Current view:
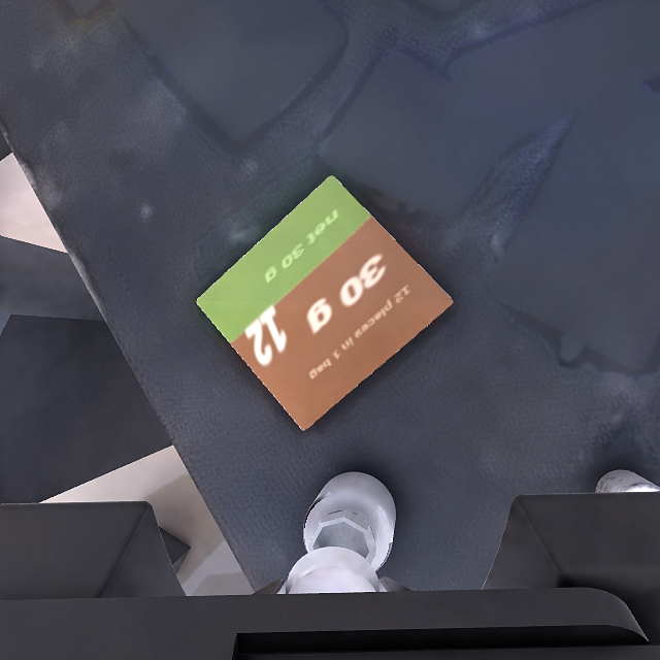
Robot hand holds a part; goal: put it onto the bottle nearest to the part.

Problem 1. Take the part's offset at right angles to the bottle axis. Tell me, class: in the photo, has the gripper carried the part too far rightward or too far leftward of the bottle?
It has carried it too far rightward.
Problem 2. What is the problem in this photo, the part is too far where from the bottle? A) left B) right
B
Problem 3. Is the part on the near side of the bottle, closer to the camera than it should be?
No
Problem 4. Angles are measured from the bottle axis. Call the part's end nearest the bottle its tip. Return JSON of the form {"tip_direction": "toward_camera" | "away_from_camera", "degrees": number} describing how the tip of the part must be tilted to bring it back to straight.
{"tip_direction": "away_from_camera", "degrees": 5}
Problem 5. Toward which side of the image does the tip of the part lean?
Left
